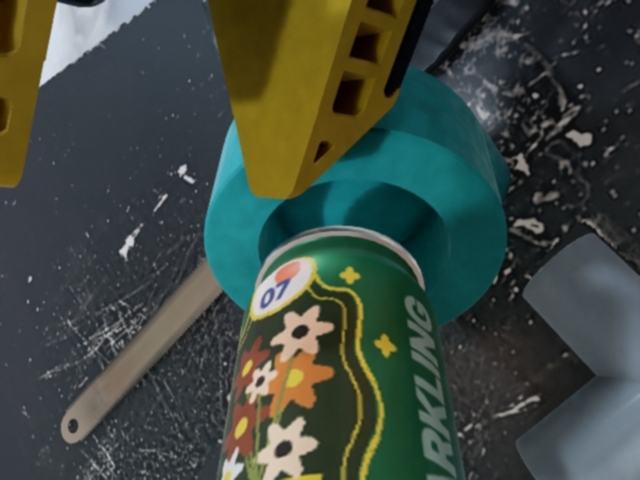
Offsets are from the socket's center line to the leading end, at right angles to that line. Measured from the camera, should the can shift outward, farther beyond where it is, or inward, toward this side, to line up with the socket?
Inward

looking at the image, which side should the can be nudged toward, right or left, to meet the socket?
right

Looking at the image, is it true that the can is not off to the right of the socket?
Yes

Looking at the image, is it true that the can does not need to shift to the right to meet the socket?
No

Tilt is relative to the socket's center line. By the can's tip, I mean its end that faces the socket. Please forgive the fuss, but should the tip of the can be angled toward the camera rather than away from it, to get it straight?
Yes

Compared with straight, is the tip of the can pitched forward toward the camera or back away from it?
The tip is pitched back away from the camera.
